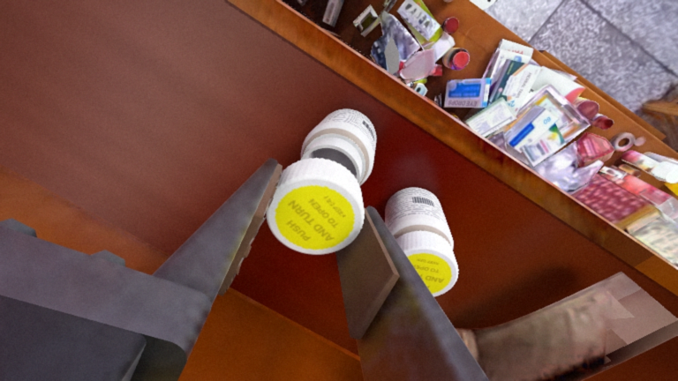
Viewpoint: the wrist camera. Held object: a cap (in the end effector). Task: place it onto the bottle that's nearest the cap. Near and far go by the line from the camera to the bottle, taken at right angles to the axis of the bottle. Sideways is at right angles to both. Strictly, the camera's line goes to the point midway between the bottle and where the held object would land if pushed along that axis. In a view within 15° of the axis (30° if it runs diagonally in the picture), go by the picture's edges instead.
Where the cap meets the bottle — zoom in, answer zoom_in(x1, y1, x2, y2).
zoom_in(240, 120, 390, 270)
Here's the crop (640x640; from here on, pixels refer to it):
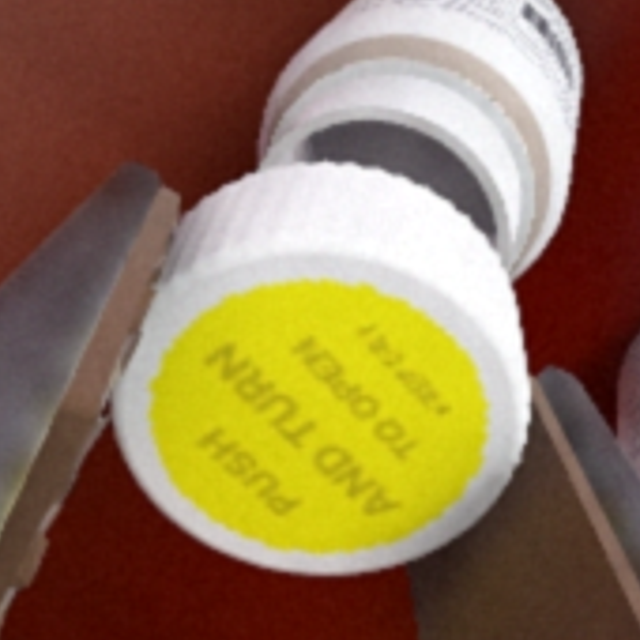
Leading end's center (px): [330, 335]
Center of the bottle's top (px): [376, 237]
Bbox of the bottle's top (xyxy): [247, 105, 510, 354]
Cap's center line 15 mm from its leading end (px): [319, 426]
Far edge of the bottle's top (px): [324, 341]
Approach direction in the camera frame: [0.16, -0.44, 0.88]
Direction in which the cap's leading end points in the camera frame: [-0.01, -0.51, 0.86]
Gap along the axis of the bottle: 21 mm
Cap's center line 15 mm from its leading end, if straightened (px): [290, 415]
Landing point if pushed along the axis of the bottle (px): [372, 250]
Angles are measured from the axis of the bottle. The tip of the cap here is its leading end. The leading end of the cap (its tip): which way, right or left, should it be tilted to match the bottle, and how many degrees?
Right, 10°
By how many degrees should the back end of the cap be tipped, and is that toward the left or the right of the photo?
10°, toward the left.
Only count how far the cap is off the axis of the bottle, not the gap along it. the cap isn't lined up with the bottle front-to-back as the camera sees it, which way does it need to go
forward, toward the camera
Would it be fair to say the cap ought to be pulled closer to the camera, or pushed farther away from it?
pulled
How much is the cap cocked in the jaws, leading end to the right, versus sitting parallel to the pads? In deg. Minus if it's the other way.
0
